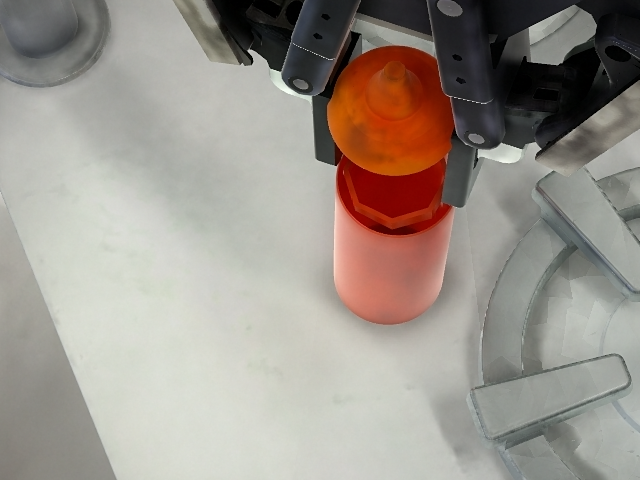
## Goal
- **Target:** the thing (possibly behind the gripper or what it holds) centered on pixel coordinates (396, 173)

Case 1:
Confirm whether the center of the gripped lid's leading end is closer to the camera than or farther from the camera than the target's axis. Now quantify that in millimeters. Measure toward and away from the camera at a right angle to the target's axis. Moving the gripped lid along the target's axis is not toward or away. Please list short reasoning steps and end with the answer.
Lower end at (395, 111), target at (396, 173)
Gap along the axis ≈ 32.8 mm
Pushed straight on, it lands at (399, 162)
Its miss has a component of 10.1 px farther from the camera
Scale that way ≈ 3.33 px/mm
Offset = 10.1 / 3.33 = 3.0 mm
Answer: Farther, 3.0 mm

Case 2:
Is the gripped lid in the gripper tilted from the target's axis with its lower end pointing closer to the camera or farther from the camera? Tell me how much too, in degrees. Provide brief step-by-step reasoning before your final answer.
If it were straight, the gripped lid would be seen about 25° from end-on
It's seen about 21° from end-on
Its tail end leans 25 - 21 = 4° closer to the camera, so its lower end points farther from the camera
Answer: Farther, 4 degrees

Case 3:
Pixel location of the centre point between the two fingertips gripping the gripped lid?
(400, 154)

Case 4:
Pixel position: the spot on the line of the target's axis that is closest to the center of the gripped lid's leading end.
(393, 122)

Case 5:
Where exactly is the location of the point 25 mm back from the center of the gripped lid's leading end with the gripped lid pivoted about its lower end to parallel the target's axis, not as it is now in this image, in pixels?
(392, 68)
